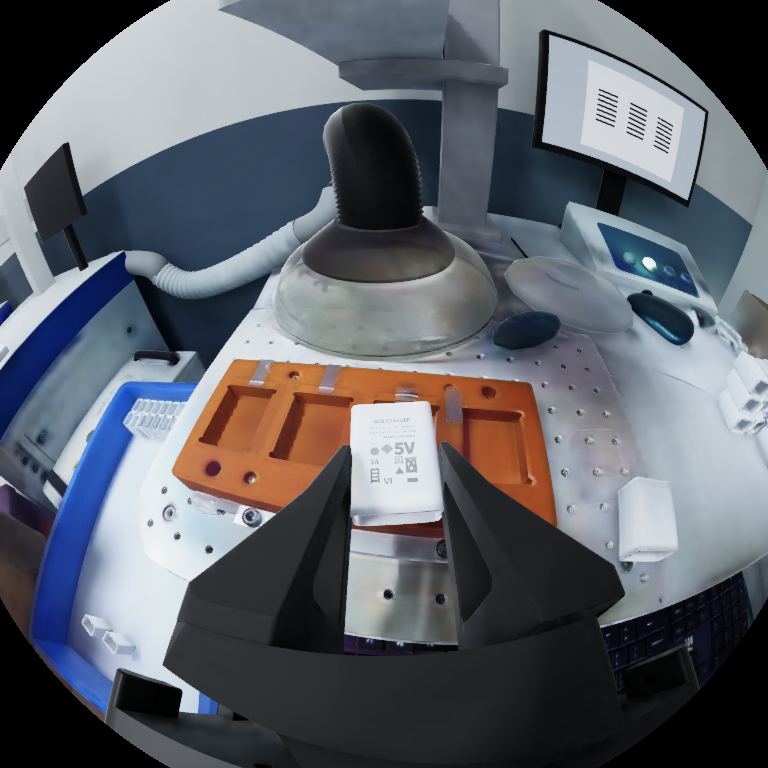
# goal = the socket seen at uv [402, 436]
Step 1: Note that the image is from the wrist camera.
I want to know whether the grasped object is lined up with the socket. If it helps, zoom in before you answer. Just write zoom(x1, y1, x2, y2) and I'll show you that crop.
zoom(250, 360, 550, 660)
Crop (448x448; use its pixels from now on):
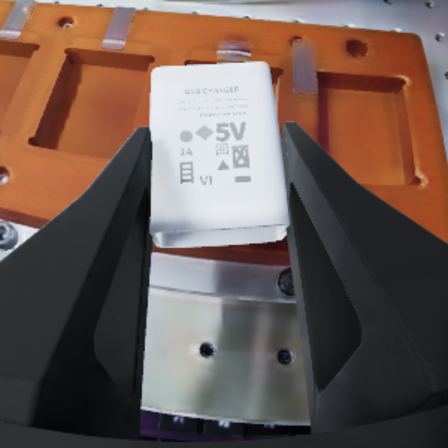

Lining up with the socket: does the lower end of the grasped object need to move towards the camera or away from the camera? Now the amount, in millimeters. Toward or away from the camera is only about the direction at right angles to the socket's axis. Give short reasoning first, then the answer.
Bottom at (214, 169), socket at (227, 114)
Gap along the axis ≈ 15.0 mm
Pushed straight in, it lands at (214, 189)
Its miss has a component of 75.5 px towards the camera
Scale that way ≈ 2.59 px/mm
Offset = 75.5 / 2.59 = 29.2 mm
So: Away, 29.2 mm

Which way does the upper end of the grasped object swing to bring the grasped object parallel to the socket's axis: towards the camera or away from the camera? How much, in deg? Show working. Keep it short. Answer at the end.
Bottom at (214, 169)
20 mm back along its center line: (215, 143)
If it were straight, that would be at (215, 135)
The difference has a component of 8.2 px towards the camera
At about 3.39 px/mm, that's 8.2 / 3.39 = 2.4 mm
Its upper end leans asin(2.4 / 20) = 7° that way, so its bottom points away from the camera
So: Away, 7°

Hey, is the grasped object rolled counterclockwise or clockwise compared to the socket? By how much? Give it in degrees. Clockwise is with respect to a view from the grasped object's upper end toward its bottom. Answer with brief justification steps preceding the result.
Across its bottom, its midline runs from (159, 171) to (270, 165)
Matched to the socket, that would run from (159, 162) to (270, 174)
So it's rolled about 10° counterclockwise
So: Counterclockwise, 10°

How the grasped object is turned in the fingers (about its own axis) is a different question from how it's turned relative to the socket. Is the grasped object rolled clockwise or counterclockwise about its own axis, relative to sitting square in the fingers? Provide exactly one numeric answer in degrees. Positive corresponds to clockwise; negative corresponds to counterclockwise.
-2

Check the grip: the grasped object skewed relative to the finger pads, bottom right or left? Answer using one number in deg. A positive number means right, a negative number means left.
0

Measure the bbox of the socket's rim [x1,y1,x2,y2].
[162, 58, 283, 179]

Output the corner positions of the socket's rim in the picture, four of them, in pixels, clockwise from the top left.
(185, 58), (283, 67), (279, 179), (162, 167)

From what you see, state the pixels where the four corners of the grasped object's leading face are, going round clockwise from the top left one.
(158, 103), (262, 97), (278, 240), (160, 248)

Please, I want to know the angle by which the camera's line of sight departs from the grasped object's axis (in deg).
19°

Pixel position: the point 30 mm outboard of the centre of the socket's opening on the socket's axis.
(231, 60)
